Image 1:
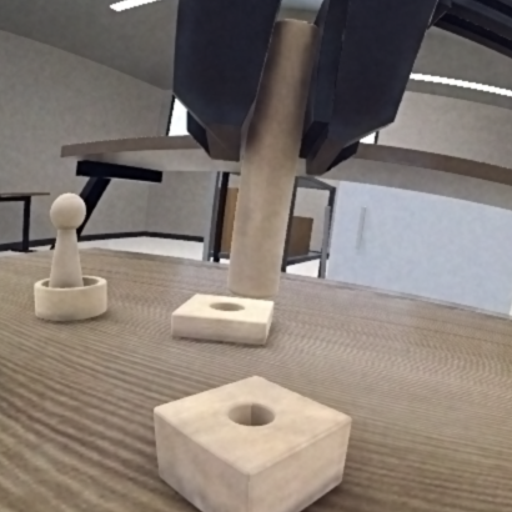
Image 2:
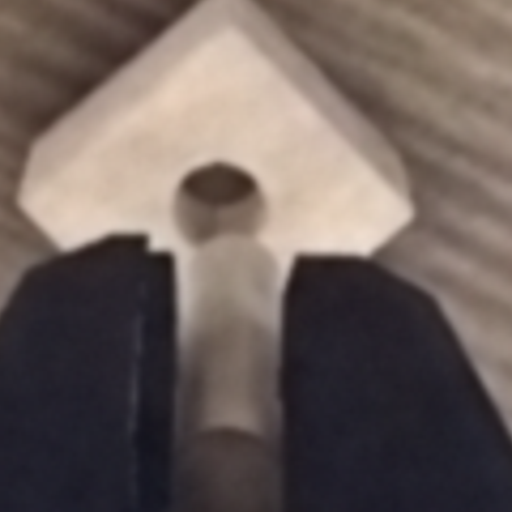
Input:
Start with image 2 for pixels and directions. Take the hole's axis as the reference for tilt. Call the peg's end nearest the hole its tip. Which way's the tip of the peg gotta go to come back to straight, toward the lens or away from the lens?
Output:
Toward
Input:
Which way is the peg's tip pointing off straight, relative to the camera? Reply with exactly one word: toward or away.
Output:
away
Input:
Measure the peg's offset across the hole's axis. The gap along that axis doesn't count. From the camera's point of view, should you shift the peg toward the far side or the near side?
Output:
The far side
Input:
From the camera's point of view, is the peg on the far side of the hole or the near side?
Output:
The near side
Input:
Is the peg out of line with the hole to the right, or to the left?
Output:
right
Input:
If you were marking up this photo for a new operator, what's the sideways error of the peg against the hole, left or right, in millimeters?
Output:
Right, 2 mm
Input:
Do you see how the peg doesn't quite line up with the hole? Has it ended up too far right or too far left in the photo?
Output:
It's ended up too far right.
